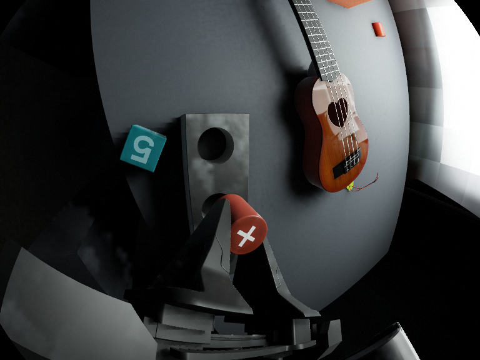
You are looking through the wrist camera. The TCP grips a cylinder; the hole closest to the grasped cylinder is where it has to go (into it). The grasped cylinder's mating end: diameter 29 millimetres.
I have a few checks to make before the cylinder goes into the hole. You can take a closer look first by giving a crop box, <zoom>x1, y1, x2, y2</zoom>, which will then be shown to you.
<zoom>160, 150, 280, 270</zoom>
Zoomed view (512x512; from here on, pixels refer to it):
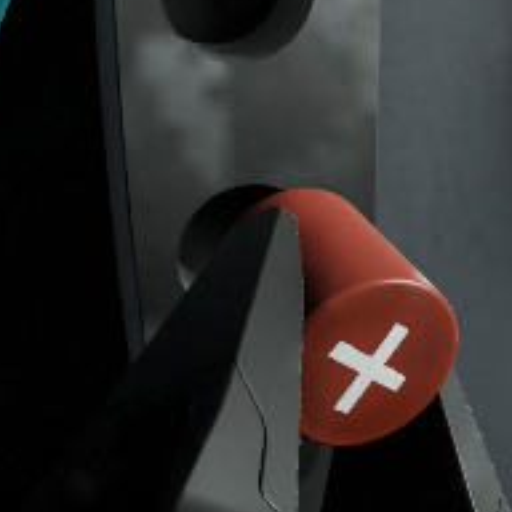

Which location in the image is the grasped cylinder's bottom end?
x=292, y=264

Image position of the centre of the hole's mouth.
x=248, y=253

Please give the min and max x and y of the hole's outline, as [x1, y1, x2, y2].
[177, 184, 317, 317]

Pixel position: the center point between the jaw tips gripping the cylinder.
x=324, y=266

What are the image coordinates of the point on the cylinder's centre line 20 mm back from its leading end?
x=341, y=324

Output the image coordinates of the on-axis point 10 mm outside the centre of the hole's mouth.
x=263, y=275

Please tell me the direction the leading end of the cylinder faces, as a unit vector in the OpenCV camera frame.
[-0.42, -0.32, 0.85]

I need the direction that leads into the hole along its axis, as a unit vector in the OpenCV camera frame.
[-0.38, -0.28, 0.88]

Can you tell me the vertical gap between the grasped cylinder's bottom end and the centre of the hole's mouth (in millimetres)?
24.7

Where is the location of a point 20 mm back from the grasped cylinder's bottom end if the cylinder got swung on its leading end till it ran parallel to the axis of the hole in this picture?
x=336, y=320

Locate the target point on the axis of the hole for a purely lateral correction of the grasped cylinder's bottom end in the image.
x=288, y=311

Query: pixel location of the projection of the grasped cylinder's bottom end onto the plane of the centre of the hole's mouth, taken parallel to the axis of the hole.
x=251, y=210

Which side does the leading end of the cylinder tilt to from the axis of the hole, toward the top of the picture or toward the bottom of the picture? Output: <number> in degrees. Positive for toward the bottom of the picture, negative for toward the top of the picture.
-2.8

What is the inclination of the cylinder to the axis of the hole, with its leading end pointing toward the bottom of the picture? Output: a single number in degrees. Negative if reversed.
-2.8

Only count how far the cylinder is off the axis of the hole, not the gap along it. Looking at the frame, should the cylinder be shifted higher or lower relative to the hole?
Lower

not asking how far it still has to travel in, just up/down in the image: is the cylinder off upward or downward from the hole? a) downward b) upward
b

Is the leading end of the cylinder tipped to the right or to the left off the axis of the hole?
Left

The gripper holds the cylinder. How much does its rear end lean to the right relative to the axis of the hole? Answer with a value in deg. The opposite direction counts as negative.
+2.4
